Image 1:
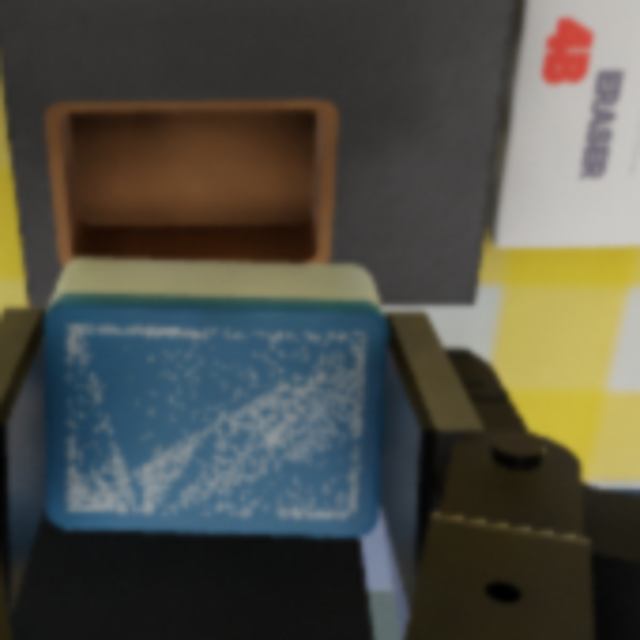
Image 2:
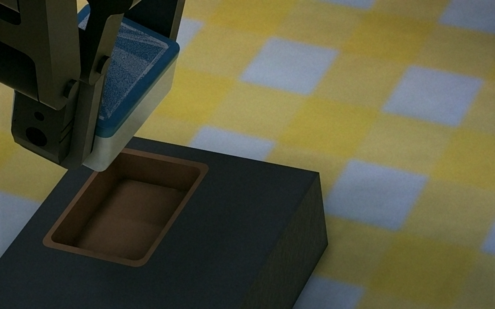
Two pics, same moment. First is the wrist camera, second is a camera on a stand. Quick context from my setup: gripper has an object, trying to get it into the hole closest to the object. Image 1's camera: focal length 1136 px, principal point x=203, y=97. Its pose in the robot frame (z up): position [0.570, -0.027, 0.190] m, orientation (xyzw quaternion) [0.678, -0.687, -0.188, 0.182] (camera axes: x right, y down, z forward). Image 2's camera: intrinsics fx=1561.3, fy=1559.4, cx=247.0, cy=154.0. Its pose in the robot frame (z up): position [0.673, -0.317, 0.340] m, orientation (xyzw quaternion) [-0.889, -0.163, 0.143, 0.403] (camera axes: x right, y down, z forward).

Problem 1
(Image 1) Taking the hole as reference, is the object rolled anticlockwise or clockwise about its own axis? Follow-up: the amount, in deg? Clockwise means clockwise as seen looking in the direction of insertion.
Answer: clockwise, 2°
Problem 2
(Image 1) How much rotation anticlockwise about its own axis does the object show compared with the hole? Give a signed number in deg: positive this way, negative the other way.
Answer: -2
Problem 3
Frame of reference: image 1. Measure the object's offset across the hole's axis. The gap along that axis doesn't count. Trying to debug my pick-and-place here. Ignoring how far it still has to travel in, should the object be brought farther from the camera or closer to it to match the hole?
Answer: Closer
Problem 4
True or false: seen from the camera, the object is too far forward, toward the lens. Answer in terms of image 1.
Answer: False
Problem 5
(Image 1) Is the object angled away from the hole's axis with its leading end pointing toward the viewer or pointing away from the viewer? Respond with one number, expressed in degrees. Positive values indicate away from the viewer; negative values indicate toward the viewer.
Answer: 19
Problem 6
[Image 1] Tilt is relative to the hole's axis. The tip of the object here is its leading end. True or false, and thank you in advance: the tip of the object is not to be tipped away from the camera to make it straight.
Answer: True
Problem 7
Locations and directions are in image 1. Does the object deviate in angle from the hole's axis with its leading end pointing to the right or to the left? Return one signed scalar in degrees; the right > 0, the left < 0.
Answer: 1
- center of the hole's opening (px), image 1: x=193, y=190
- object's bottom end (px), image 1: x=214, y=359
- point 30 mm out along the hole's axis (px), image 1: x=190, y=307
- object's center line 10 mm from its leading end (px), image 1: x=214, y=391
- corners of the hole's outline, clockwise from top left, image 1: x=58, y=111, x=323, y=109, x=317, y=262, x=72, y=264
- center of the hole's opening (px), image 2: x=127, y=204
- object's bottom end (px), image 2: x=92, y=110
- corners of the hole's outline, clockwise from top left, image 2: x=114, y=150, x=203, y=168, x=140, y=262, x=47, y=240
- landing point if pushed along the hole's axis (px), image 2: x=116, y=210
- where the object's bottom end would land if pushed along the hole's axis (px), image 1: x=213, y=199
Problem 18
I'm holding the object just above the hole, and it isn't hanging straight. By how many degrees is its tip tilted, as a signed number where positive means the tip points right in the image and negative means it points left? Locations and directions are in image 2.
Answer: -15°
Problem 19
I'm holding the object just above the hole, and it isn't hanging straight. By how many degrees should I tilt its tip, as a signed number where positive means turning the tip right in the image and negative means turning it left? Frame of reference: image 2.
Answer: 15°
